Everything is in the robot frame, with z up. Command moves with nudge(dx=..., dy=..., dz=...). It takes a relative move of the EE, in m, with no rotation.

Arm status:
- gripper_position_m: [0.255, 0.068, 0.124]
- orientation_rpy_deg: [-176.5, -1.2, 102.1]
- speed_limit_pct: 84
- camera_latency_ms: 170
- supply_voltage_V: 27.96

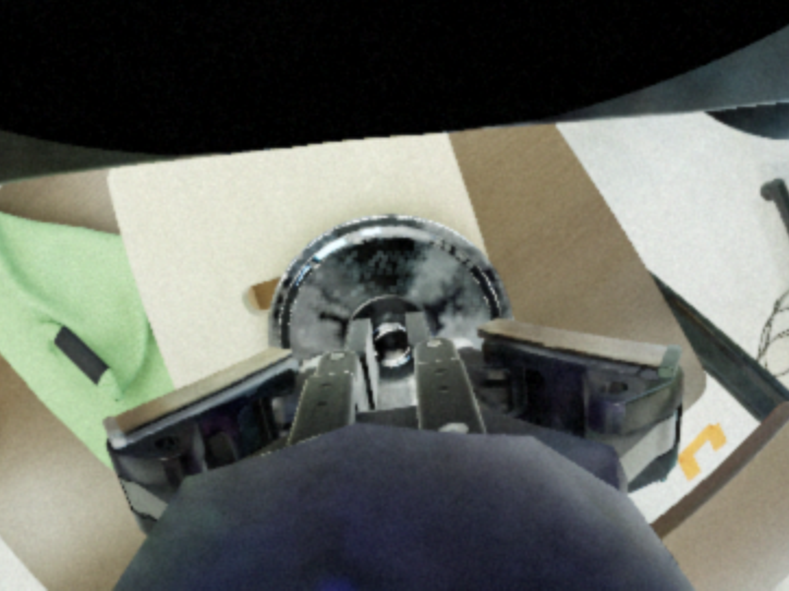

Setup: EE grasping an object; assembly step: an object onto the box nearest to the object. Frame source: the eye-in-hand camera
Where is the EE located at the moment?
[0.255, 0.068, 0.124]
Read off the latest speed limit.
84%
